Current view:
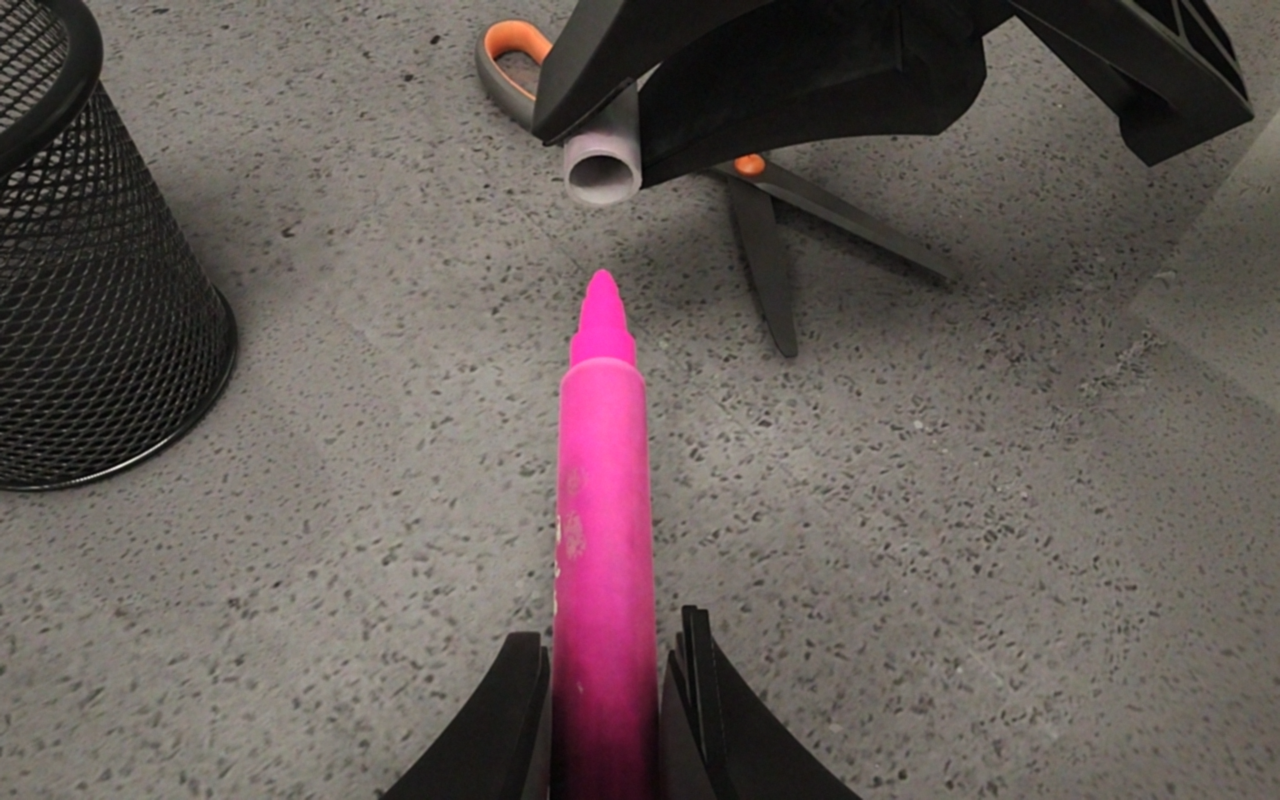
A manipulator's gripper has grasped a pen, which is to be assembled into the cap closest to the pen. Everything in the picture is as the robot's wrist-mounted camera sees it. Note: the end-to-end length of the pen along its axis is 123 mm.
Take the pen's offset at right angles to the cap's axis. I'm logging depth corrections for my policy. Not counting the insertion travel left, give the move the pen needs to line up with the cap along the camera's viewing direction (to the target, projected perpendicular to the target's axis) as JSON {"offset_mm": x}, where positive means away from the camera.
{"offset_mm": -8.1}
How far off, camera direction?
8.1 mm too far from the camera.
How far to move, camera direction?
8.1 mm toward the camera.
